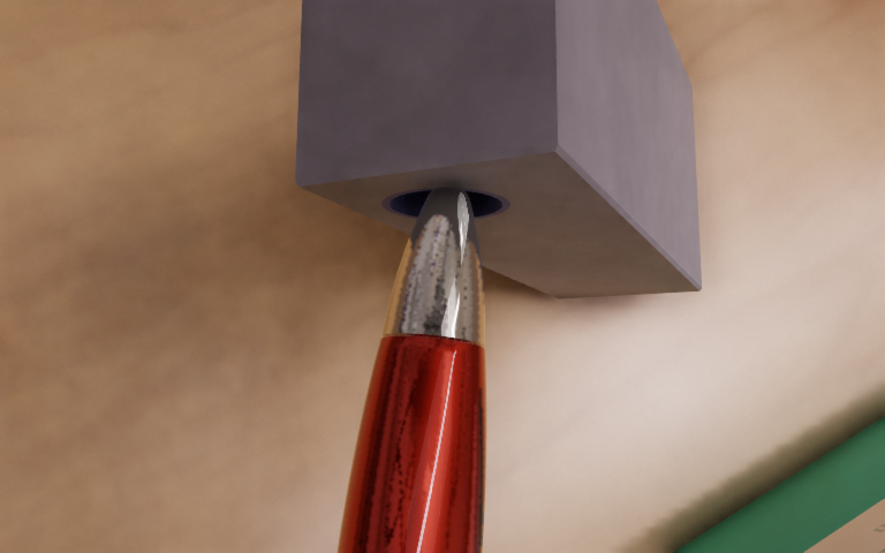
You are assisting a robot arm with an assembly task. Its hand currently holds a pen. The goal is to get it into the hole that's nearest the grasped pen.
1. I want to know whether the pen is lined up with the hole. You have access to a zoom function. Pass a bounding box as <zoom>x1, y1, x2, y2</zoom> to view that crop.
<zoom>210, 33, 730, 553</zoom>
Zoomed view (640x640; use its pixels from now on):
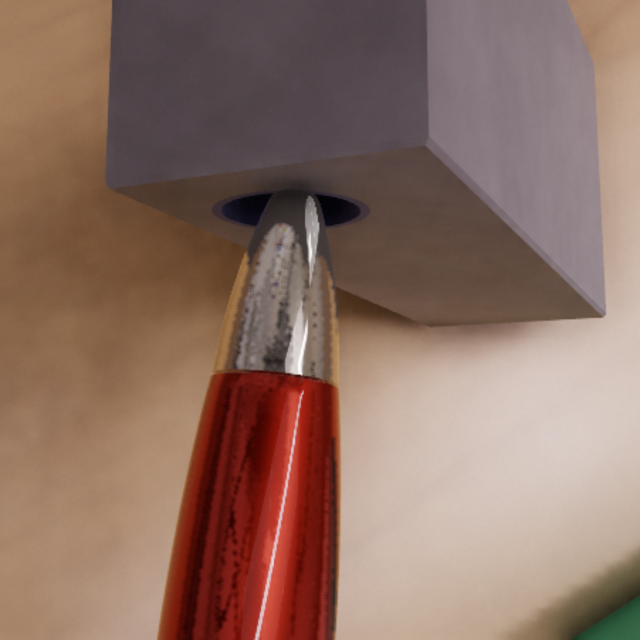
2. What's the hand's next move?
Swing the pen's back end 5 degrees to the right and 2 degrees away from the viewer, pivoting on its leading end. Move the pen 7.3 mm away from the viewer. Then guide it straight in.
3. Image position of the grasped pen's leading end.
(295, 195)
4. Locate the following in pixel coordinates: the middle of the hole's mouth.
(290, 212)
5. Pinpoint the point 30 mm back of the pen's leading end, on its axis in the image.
(256, 580)
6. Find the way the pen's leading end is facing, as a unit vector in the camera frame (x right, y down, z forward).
[0.10, -0.97, 0.20]
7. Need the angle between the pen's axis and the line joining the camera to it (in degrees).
72 degrees
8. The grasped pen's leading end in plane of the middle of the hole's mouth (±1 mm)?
yes
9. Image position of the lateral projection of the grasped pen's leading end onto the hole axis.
(290, 217)
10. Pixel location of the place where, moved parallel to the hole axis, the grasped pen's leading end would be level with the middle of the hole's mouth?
(295, 188)
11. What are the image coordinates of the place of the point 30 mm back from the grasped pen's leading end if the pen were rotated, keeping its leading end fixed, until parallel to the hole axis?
(293, 580)
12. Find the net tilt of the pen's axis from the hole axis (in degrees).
6 degrees
